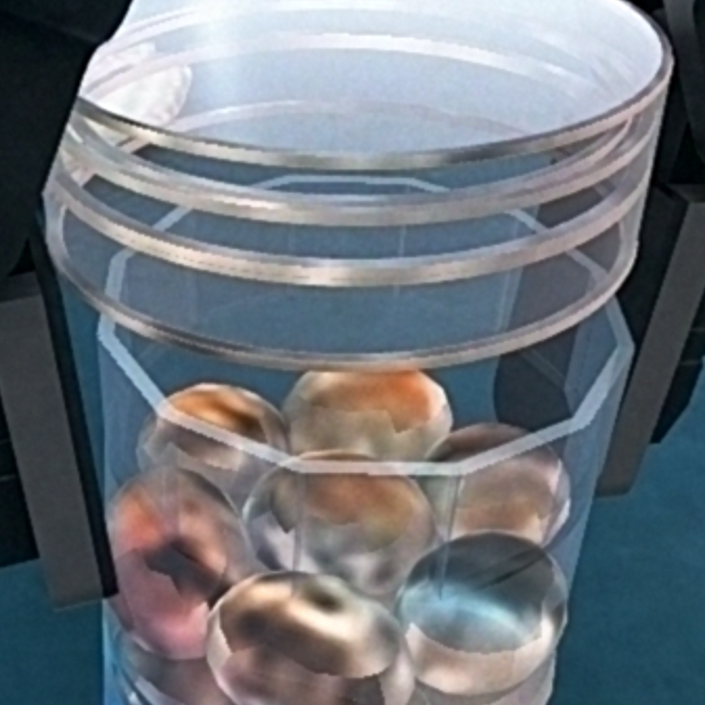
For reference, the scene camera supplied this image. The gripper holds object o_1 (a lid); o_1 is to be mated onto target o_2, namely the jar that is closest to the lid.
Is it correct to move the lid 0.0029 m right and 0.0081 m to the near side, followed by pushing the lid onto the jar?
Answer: Not yet. Tilt the lid's top 2° right and 4° to the near side, pivoting on its leading end. Then make that move, and guide it straight on.
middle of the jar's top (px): [363, 301]
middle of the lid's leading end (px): [339, 217]
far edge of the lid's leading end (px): [350, 109]
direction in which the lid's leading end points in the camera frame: [0.00, 0.81, 0.59]
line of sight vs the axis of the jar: 56°
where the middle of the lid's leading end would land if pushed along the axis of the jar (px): [336, 252]
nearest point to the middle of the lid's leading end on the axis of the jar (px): [366, 265]
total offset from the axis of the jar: 0.0086 m
